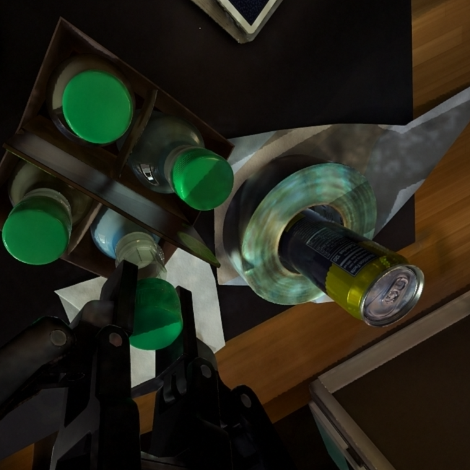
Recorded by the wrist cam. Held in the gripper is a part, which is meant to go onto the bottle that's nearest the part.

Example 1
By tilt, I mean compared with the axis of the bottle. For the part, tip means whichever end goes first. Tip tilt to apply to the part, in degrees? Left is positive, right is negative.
+10°
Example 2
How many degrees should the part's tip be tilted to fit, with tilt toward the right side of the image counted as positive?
-10°
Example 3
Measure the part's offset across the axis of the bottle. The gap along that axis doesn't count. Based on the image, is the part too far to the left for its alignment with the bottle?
Yes
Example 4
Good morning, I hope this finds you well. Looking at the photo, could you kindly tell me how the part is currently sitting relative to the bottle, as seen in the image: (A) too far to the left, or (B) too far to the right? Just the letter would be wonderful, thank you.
A
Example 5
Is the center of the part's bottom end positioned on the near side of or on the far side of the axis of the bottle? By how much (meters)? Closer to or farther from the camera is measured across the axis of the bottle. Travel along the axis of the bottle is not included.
far side, 0.004 m
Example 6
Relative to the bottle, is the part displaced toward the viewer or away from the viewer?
Away from the viewer
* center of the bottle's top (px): (146, 279)
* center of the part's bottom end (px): (150, 299)
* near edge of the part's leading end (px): (142, 278)
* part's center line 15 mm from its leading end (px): (152, 324)
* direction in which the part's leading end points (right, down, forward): [-0.11, -0.50, 0.86]
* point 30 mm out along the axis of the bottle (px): (160, 317)
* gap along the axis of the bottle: 0.011 m
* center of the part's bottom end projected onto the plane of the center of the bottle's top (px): (145, 286)
